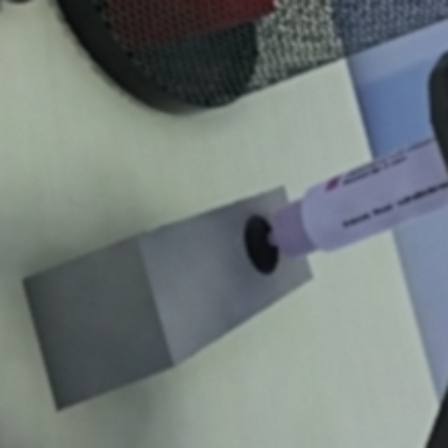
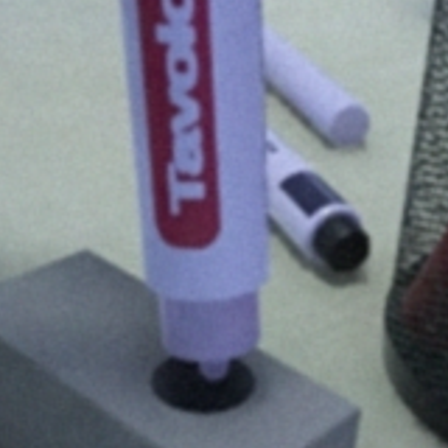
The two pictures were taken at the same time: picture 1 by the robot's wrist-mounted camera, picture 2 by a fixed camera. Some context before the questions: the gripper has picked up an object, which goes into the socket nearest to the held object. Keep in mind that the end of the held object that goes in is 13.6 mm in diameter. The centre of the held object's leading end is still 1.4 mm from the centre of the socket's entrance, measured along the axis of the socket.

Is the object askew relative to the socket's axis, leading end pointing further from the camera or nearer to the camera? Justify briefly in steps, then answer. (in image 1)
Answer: If it were straight, the object would be seen about 61° from end-on
It's seen about 52° from end-on
Its back end leans 61 - 52 = 9° nearer to the camera, so its leading end points further from the camera
So: further

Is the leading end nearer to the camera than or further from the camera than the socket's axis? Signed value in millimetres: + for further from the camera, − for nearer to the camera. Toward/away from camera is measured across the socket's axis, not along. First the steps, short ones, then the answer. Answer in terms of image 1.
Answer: Image 1: leading end at (270, 239), socket at (261, 244)
Image 2: leading end at (214, 378), socket at (203, 380)
Let g be the gap along the axis, d the offset away from image 1's camera, and s the offset downward in image 1
s ≈ -0.3 mm
In image 1 it looks 2.2 mm out along the axis: 0.87 g + 0.49 d = 2.2
In image 2 it looks 0.5 mm out along the axis: 0.79 g - 0.44 d - 0.43 s = 0.5
Solving: g = 1.5 mm, d = 1.8 mm
So: 1.8
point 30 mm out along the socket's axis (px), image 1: (371, 202)
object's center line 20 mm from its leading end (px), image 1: (335, 213)
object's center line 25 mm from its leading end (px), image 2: (205, 217)
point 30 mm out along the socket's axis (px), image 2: (214, 199)
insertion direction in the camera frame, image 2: [-0.16, 0.85, 0.50]
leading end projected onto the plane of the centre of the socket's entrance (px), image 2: (214, 385)
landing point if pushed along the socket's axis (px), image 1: (265, 241)

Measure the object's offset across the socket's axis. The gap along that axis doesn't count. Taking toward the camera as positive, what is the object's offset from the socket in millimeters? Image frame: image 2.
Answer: 1.1 mm

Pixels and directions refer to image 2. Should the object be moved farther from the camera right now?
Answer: Yes
